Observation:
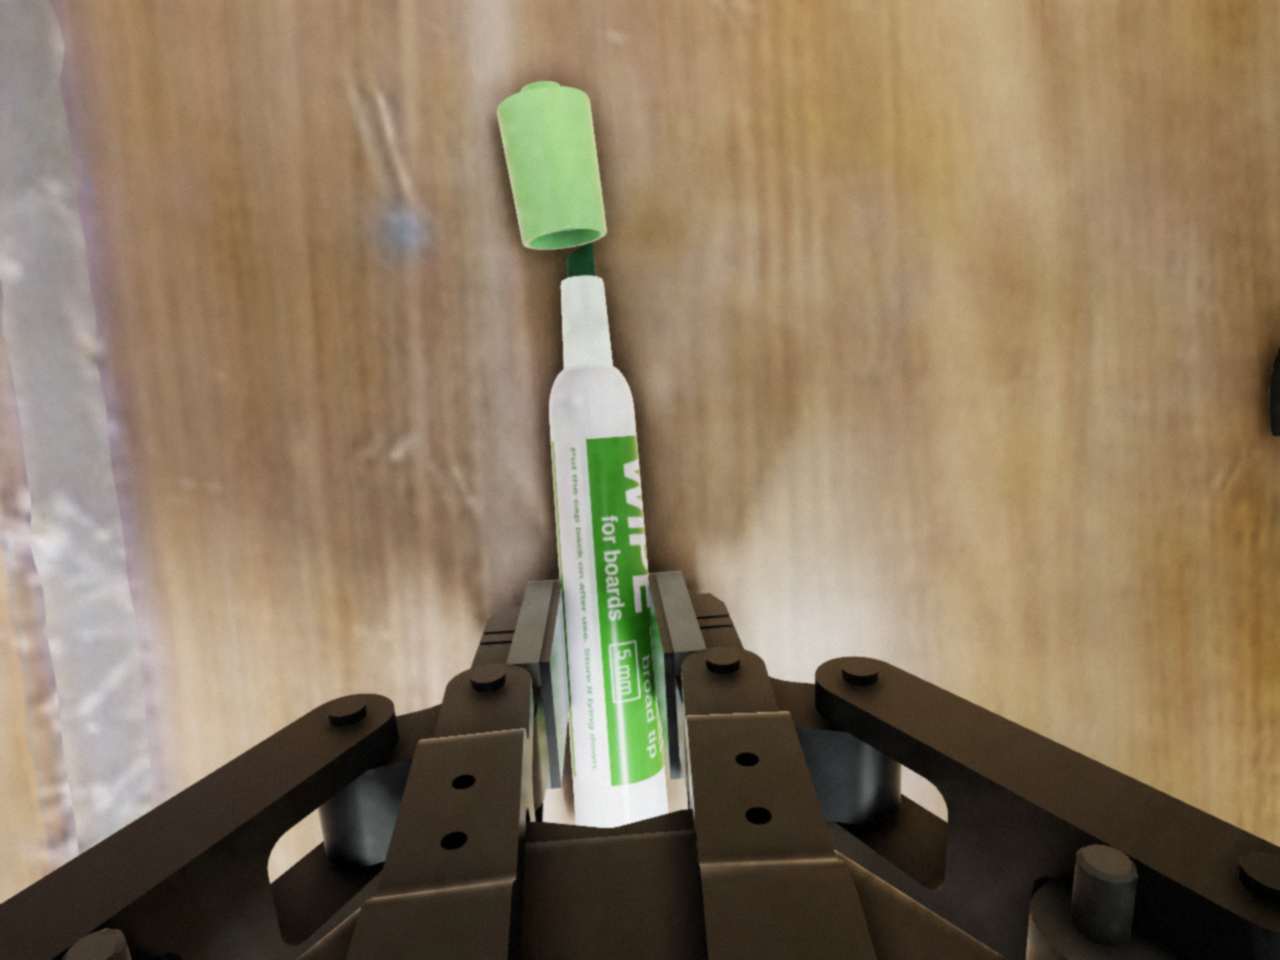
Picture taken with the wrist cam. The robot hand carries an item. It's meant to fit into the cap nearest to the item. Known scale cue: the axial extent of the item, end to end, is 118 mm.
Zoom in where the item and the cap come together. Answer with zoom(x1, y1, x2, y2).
zoom(480, 170, 680, 370)
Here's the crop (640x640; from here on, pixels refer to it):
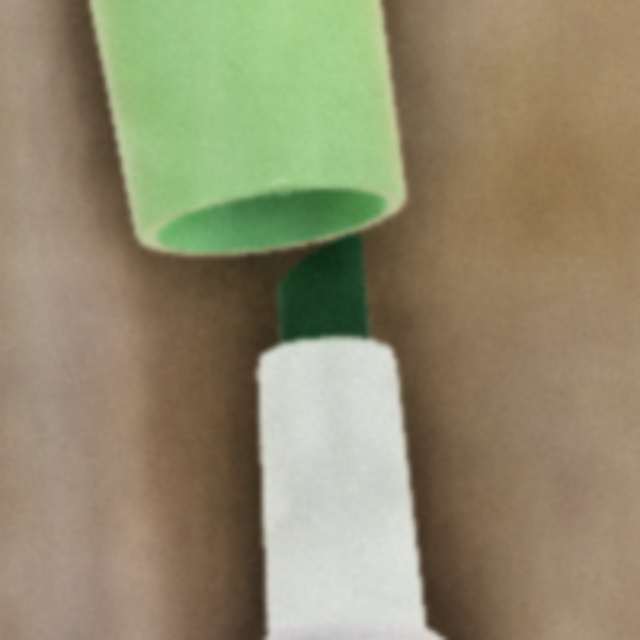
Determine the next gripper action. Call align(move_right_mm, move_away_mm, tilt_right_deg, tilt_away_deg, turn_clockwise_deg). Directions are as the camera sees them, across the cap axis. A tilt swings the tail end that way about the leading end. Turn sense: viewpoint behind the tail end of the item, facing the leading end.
align(-3.3, -1.9, 5, 1, 0)
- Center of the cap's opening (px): (272, 221)
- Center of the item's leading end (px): (332, 234)
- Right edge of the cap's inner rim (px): (388, 203)
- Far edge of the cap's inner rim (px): (277, 246)
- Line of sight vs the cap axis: 77°
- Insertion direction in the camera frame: [-0.16, -0.98, -0.08]
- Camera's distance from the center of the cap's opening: 15.5 cm
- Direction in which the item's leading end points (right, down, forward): [-0.07, -1.00, -0.06]
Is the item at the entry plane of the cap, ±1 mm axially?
Yes
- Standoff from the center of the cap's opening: 0.9 mm
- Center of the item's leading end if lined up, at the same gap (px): (274, 236)
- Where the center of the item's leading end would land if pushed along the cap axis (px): (330, 219)
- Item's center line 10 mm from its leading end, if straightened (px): (360, 406)
